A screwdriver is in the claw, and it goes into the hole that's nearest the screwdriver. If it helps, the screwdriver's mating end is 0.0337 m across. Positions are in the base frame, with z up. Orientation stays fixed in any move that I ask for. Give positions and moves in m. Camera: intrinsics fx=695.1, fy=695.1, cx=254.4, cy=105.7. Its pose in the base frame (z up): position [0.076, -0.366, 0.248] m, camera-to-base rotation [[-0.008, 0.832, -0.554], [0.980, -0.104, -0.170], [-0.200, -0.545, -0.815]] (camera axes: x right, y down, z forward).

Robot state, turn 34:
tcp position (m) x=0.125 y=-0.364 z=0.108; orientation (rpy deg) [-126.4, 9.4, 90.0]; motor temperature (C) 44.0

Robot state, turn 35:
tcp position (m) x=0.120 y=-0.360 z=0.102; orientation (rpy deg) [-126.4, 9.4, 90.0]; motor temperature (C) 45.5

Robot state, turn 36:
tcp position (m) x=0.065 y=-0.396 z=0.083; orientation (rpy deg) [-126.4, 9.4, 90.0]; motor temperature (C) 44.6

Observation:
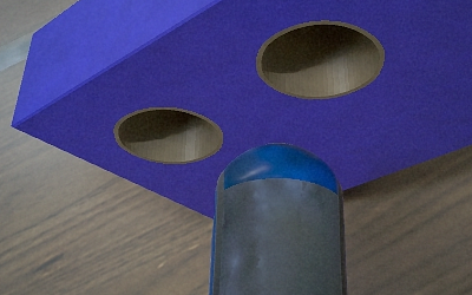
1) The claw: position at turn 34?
x=0.125 y=-0.364 z=0.108

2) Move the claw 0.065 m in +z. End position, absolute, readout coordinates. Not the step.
x=0.065 y=-0.396 z=0.148
